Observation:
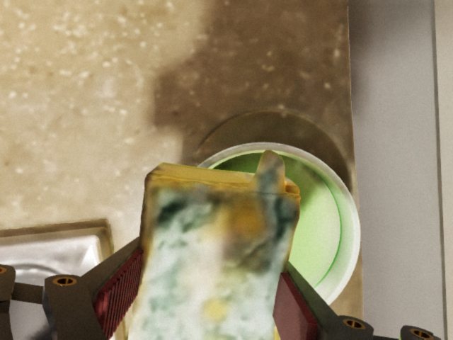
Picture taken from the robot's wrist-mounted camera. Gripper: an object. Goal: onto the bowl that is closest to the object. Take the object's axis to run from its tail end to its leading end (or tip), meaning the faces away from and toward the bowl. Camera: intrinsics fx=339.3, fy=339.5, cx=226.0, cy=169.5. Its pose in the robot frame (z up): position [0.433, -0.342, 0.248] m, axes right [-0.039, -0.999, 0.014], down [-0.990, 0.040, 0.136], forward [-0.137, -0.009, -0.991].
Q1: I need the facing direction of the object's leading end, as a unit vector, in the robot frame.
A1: [0.00, -0.01, -1.00]
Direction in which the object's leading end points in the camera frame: [0.00, -0.13, 0.99]
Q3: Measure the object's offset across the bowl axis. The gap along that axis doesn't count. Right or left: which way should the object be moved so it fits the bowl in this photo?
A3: right
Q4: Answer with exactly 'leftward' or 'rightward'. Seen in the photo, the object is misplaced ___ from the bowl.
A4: leftward
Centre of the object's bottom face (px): (214, 251)
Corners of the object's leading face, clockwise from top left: (160, 159), (291, 177), (263, 337), (141, 321)
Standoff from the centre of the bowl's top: 6.0 mm
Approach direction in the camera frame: [-0.01, -0.14, 0.99]
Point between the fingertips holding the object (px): (209, 267)
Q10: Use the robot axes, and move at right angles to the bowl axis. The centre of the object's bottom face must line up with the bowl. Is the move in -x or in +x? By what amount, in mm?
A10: +x, 2.8 mm
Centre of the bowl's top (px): (262, 241)
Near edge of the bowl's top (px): (250, 142)
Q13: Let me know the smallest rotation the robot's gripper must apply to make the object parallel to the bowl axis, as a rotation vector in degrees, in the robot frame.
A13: [1, 0, 0]
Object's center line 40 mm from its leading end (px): (211, 283)
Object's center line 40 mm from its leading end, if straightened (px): (212, 283)
